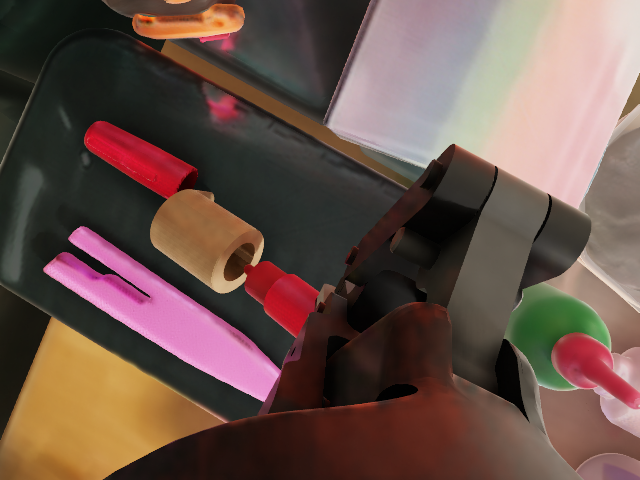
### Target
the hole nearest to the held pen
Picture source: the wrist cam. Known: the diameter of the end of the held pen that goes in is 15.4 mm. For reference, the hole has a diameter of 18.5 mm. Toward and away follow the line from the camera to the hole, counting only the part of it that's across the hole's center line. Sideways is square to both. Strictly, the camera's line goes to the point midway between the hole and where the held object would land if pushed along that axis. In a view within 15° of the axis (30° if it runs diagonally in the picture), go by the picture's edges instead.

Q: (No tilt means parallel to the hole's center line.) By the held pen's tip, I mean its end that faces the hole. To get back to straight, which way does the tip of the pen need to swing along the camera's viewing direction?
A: Toward the camera

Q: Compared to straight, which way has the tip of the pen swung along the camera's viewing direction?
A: Away from the camera

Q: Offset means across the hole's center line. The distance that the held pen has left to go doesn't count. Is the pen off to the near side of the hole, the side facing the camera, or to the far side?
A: far
